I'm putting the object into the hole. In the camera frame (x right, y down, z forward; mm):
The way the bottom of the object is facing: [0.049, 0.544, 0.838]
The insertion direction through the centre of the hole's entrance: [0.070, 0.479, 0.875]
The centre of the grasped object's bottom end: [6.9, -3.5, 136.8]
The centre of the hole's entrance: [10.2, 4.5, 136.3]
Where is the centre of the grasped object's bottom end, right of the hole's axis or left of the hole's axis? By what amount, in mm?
3 mm left
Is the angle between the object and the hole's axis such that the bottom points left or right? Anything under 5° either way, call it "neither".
neither
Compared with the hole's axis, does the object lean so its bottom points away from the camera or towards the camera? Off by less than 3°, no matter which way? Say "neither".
Towards
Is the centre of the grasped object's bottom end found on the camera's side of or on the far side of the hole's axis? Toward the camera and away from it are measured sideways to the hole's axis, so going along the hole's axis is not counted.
Far side
